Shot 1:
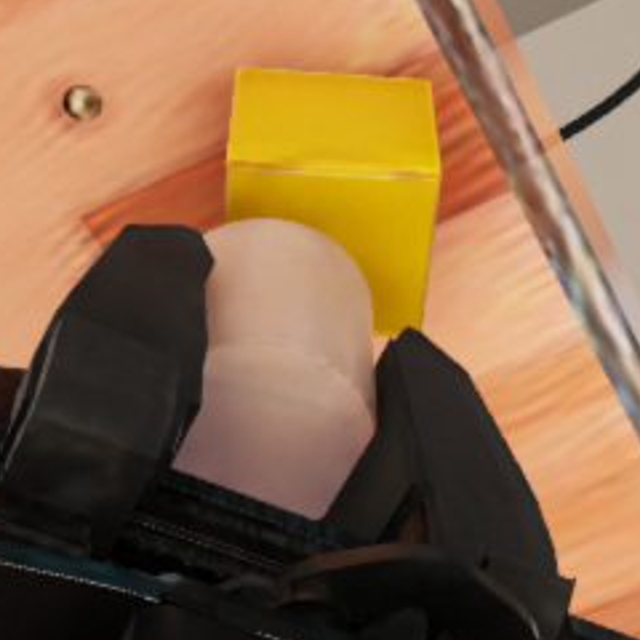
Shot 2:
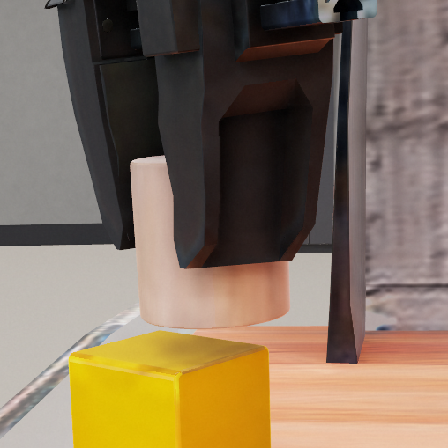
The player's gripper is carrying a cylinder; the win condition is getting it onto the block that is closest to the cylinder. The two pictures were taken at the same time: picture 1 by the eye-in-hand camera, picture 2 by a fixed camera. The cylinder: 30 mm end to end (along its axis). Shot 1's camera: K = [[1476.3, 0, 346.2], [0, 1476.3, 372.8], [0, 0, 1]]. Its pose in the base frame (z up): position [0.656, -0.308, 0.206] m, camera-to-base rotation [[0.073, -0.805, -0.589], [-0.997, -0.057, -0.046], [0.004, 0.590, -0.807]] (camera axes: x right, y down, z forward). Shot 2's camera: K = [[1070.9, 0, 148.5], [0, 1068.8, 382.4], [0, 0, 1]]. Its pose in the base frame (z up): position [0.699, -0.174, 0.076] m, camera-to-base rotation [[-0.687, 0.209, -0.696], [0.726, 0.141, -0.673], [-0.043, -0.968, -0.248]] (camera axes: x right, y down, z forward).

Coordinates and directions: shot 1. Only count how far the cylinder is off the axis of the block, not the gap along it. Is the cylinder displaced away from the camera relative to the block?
Yes
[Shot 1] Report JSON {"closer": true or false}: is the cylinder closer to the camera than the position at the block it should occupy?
{"closer": false}
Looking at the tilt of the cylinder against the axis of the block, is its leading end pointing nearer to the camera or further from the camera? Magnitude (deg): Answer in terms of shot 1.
2 degrees further
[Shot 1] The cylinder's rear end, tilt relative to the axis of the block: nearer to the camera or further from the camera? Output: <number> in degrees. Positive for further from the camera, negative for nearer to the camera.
-2
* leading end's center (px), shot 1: (266, 309)
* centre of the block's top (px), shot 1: (327, 255)
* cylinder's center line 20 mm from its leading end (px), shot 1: (260, 394)
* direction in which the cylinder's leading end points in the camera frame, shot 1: [-0.01, -0.57, 0.82]
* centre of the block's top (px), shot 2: (168, 348)
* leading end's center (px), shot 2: (215, 313)
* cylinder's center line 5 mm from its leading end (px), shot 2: (213, 288)
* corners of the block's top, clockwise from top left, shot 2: (65, 352), (161, 328), (270, 344), (176, 372)
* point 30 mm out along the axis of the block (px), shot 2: (162, 195)
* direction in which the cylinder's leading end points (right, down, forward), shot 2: [0.06, 0.96, 0.27]
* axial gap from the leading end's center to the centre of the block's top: 7.0 mm
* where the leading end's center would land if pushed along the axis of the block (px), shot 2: (215, 348)
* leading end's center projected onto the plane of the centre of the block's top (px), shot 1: (268, 282)
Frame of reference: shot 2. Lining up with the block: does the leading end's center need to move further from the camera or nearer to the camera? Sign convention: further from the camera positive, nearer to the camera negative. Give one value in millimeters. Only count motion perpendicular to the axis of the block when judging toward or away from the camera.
1.6
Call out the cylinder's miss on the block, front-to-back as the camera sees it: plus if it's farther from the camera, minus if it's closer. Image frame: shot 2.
-1.6 mm
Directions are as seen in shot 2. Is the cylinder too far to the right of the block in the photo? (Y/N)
Y
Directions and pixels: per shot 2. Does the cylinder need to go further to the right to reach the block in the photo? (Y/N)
N
